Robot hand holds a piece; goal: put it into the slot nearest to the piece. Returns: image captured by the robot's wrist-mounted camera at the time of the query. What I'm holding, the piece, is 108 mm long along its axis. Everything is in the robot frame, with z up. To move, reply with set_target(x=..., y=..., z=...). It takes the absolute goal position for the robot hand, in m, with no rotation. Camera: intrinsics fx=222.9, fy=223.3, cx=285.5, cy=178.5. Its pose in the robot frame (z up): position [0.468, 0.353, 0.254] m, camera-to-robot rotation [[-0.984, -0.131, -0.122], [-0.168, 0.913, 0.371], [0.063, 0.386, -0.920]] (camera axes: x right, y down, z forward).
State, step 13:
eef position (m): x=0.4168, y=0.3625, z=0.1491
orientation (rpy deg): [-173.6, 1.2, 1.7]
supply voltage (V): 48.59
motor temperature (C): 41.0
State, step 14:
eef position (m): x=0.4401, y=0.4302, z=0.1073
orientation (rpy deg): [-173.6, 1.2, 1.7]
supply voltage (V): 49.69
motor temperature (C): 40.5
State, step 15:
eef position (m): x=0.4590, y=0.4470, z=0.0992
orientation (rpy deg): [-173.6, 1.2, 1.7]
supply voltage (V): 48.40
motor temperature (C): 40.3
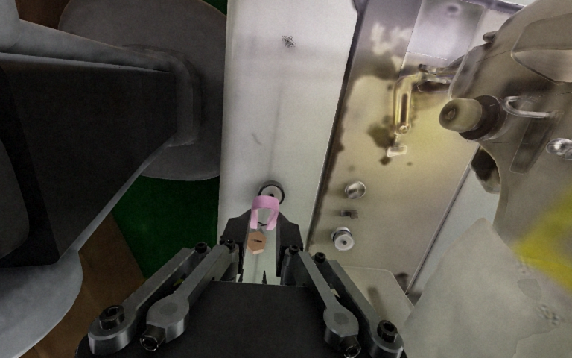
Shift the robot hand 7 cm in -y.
set_target(x=0.4590, y=0.3770, z=0.0992)
